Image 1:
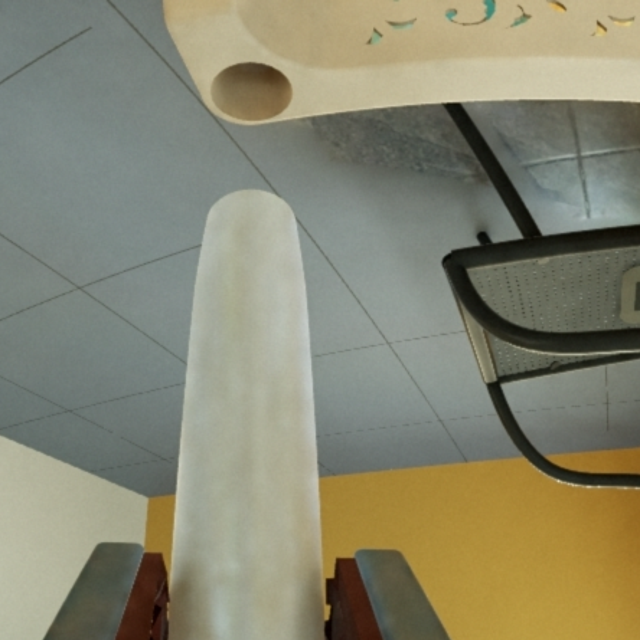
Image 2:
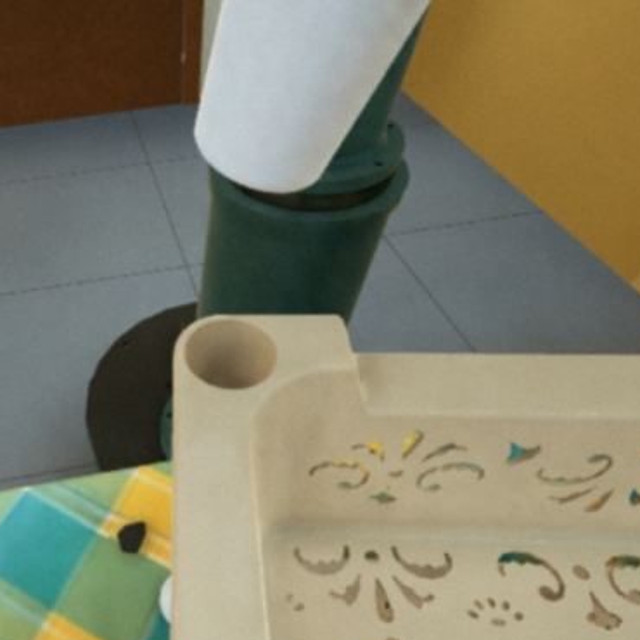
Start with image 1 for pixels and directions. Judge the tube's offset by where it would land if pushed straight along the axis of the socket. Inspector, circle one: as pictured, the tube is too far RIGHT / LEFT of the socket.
Right
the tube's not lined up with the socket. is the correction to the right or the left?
to the left
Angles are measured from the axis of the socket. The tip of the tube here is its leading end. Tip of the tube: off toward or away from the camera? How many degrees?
Away, 15°
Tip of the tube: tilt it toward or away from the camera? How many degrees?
Toward, 15°
